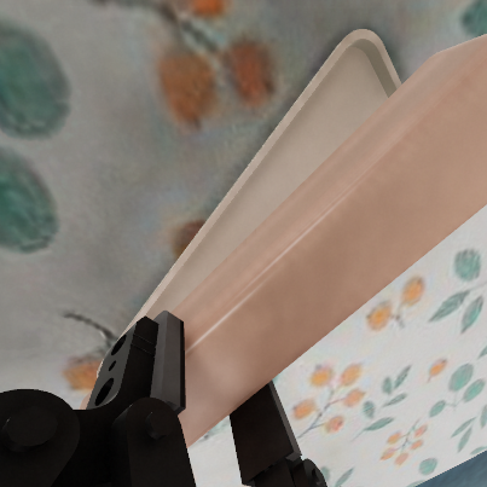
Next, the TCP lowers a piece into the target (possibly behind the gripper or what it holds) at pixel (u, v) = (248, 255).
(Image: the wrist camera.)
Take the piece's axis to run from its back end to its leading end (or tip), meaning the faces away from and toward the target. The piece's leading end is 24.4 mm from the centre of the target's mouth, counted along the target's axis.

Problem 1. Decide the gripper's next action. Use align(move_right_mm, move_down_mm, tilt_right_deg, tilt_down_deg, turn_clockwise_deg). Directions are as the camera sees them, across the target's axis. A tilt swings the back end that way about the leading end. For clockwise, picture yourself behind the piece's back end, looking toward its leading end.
align(1.4, -9.8, 2, -7, -6)

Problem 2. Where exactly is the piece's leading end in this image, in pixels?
(261, 292)

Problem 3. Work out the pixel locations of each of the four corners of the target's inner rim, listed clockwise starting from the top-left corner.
(365, 22), (412, 121), (171, 409), (94, 382)

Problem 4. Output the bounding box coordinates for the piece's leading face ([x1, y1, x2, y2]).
[81, 50, 469, 432]

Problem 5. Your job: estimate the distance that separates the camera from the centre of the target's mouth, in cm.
12.2 cm

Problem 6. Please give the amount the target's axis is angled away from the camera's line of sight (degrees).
20

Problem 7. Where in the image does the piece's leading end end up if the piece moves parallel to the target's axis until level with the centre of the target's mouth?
(245, 275)

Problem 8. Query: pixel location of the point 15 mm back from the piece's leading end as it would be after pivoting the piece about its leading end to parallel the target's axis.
(274, 307)
